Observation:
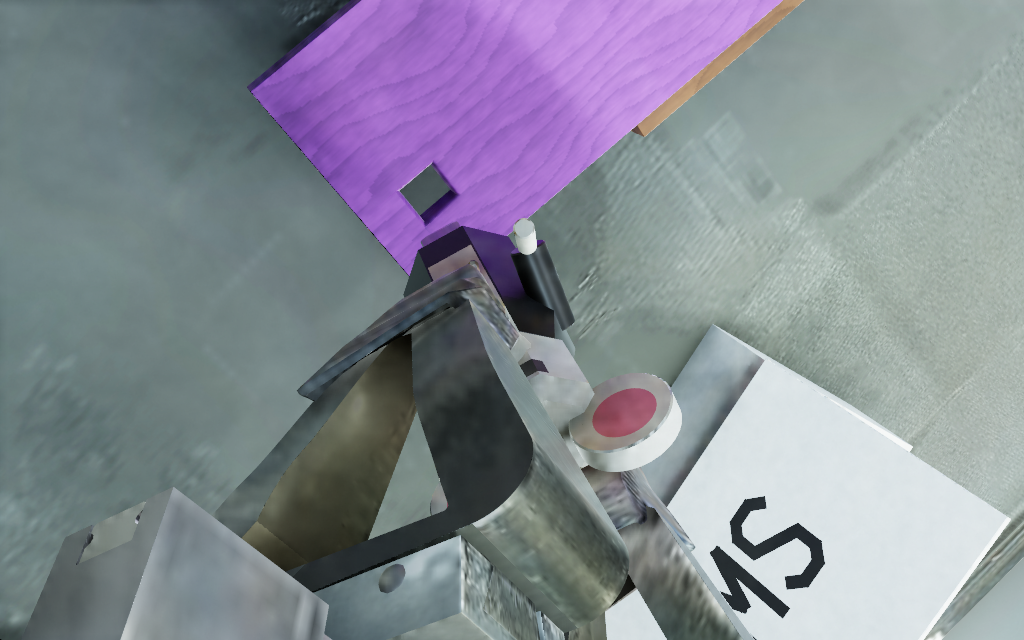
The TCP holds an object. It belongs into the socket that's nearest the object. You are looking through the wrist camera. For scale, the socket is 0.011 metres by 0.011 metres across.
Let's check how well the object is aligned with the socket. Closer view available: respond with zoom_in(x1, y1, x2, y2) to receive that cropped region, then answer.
zoom_in(350, 120, 520, 290)
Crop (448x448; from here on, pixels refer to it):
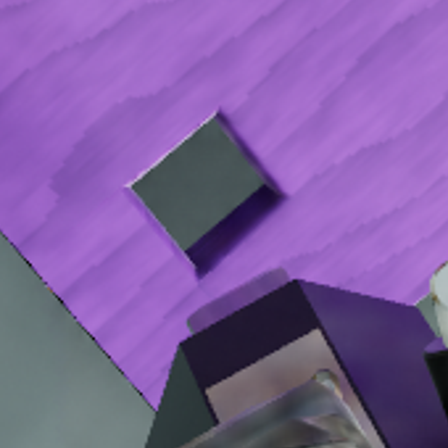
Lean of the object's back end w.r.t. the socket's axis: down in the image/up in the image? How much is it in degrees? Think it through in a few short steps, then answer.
Leading end at (249, 319)
10 mm back along its center line: (272, 363)
If it were straight, that would be at (286, 354)
The difference has a component of 8.2 px down in the image
At about 10.72 px/mm, that's 8.2 / 10.72 = 0.8 mm
Its back end leans asin(0.8 / 10) = 5° that way, so its leading end points up in the image
=> down, 5°
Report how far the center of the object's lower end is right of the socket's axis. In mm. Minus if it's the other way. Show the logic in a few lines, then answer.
Leading end at (249, 319), socket at (209, 193)
Gap along the axis ≈ 24.0 mm
Pushed straight in, it lands at (172, 244)
Its miss has a component of 39.2 px left
Scale that way ≈ 9.77 px/mm
Offset = 39.2 / 9.77 = 4.0 mm
=> -4.0
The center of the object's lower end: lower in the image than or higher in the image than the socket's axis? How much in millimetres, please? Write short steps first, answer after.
Leading end at (249, 319), socket at (209, 193)
Gap along the axis ≈ 24.0 mm
Pushed straight in, it lands at (172, 244)
Its miss has a component of 46.6 px down in the image
Scale that way ≈ 9.76 px/mm
Offset = 46.6 / 9.76 = 4.8 mm
=> lower, 4.8 mm
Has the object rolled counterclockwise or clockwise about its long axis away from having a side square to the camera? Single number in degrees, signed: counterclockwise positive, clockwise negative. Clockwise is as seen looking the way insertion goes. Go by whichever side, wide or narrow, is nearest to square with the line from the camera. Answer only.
3
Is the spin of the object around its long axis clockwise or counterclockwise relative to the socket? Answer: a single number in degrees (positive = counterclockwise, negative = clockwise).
-8
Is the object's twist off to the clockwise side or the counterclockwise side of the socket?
clockwise
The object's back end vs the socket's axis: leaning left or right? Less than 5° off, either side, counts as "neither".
left
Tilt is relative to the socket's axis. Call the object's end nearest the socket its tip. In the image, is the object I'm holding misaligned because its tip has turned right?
Yes
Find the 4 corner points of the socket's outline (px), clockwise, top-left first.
(128, 188), (220, 111), (287, 198), (198, 274)
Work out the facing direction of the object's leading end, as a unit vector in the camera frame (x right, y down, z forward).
[-0.25, -0.46, 0.85]
